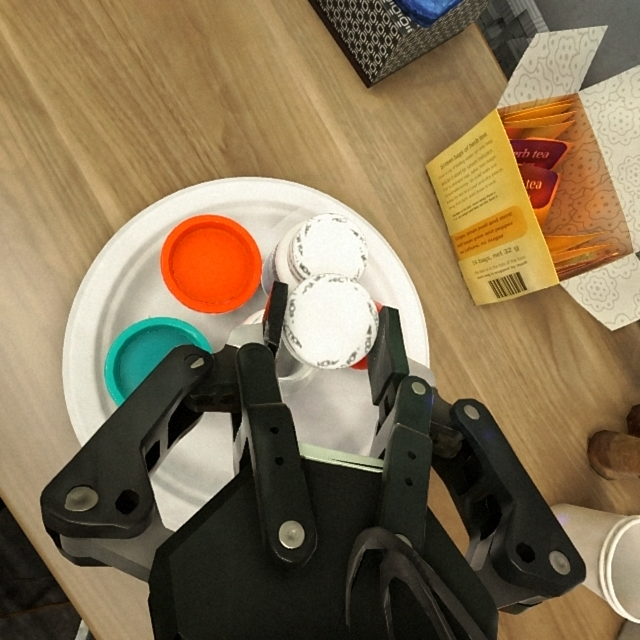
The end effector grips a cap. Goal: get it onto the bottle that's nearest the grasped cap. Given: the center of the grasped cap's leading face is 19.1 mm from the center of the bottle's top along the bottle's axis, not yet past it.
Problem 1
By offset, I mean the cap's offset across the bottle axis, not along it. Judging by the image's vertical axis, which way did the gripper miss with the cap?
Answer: Up

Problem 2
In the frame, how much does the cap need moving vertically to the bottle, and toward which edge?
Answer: 9.9 mm, toward the bottom edge

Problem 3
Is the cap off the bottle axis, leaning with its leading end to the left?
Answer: No

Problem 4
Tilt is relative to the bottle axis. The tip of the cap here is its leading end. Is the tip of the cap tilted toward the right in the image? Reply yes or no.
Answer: yes
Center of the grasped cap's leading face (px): (323, 325)
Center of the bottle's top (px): (288, 349)
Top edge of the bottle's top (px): (288, 316)
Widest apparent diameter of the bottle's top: 66 px
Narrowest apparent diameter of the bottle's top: 64 px
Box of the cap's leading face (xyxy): [280, 283, 365, 369]
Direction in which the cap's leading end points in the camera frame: [-0.19, 0.13, 0.97]
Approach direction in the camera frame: [-0.29, 0.10, 0.95]
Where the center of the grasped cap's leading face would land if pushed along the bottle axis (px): (311, 329)
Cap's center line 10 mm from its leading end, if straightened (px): (330, 323)
